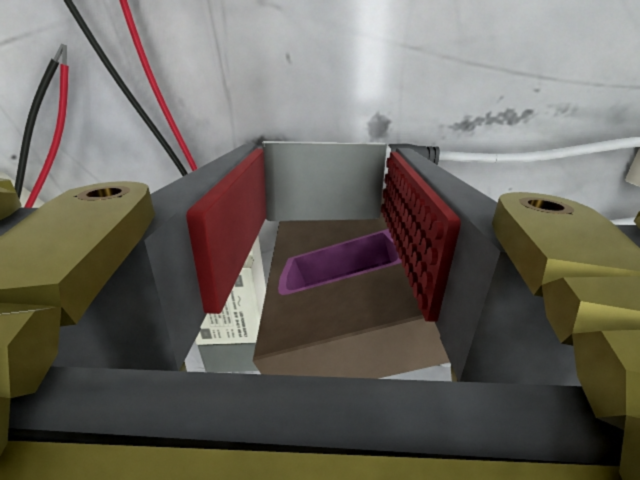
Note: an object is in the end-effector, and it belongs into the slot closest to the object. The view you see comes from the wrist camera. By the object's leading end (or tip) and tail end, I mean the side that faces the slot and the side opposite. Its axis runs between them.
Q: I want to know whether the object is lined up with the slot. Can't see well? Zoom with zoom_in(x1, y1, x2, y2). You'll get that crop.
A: zoom_in(200, 110, 450, 360)
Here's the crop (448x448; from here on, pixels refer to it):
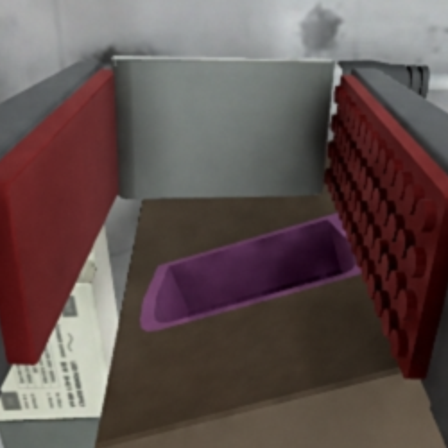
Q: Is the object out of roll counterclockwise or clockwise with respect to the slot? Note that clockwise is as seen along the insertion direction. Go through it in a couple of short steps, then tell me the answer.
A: Across its leading end, its midline runs from (117, 187) to (314, 183)
Matched to the slot, that would run from (119, 183) to (317, 187)
So it's rolled about 8° counterclockwise
Answer: counterclockwise
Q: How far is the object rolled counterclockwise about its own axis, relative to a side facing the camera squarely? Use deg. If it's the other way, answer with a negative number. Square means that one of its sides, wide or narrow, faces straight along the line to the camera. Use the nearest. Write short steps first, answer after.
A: Across its leading end, its midline runs from (117, 187) to (314, 183)
Square to the camera, that would run from (119, 183) to (317, 187)
So it's rolled about 8° counterclockwise
Answer: 8
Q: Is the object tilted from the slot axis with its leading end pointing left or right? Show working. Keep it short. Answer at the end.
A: Leading end at (218, 185)
20 mm back along its center line: (220, 83)
If it were straight, that would be at (184, 92)
The difference has a component of 37.9 px right
At about 5.36 px/mm, that's 37.9 / 5.36 = 7.1 mm
Its tail end leans asin(7.1 / 20) = 21° that way, so its leading end points left
Answer: left
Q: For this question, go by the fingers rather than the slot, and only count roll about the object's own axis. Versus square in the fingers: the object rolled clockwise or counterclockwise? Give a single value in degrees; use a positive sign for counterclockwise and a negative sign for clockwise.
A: 9
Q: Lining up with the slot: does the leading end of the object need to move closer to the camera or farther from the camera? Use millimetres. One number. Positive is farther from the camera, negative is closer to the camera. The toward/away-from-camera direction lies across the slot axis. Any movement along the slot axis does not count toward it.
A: 0.5
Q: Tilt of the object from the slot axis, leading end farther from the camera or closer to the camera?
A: closer
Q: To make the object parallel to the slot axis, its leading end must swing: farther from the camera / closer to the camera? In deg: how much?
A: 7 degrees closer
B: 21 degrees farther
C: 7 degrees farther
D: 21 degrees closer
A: C
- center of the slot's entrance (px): (249, 268)
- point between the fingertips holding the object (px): (224, 131)
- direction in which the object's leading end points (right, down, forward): [-0.02, 0.93, 0.36]
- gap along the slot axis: 22.0 mm
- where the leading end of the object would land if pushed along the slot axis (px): (249, 270)
